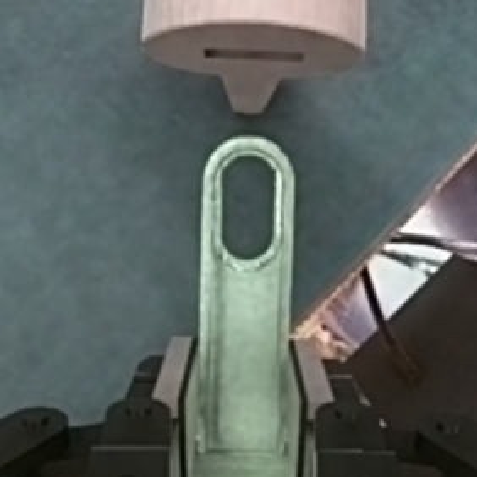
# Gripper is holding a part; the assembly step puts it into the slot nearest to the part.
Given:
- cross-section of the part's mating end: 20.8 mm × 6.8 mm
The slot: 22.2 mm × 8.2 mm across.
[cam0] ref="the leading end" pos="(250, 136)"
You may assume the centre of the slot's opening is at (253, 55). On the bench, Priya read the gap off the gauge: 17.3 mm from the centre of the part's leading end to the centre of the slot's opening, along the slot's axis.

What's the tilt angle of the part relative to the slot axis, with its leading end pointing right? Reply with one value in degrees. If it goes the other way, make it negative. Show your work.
Leading end at (250, 136)
50 mm back along its center line: (243, 346)
If it were straight, that would be at (240, 357)
The difference has a component of 2.4 px right
At about 4.27 px/mm, that's 2.4 / 4.27 = 0.6 mm
Its rear end leans asin(0.6 / 50) = 1° that way, so its leading end points left
Final answer: -1
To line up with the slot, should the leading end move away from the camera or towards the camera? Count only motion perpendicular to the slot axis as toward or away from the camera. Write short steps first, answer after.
Leading end at (250, 136), slot at (253, 55)
Gap along the axis ≈ 17.3 mm
Pushed straight in, it lands at (253, 61)
Its miss has a component of 6.5 px away from the camera
Scale that way ≈ 1.08 px/mm
Offset = 6.5 / 1.08 = 6.0 mm
Final answer: Towards
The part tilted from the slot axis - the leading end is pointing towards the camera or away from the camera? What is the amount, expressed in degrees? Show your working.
If it were straight, the part would be seen about 83° from end-on
It's seen about 93° from end-on
Its rear end leans 93 - 83 = 10° away from the camera, so its leading end points towards the camera
Final answer: Towards, 10°
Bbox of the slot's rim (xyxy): [201, 48, 305, 62]
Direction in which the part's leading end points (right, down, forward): [0.03, -0.98, -0.22]
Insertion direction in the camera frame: [0.04, -1.00, -0.04]
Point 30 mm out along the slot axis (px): (247, 191)
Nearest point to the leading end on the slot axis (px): (249, 132)
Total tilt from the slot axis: 10°
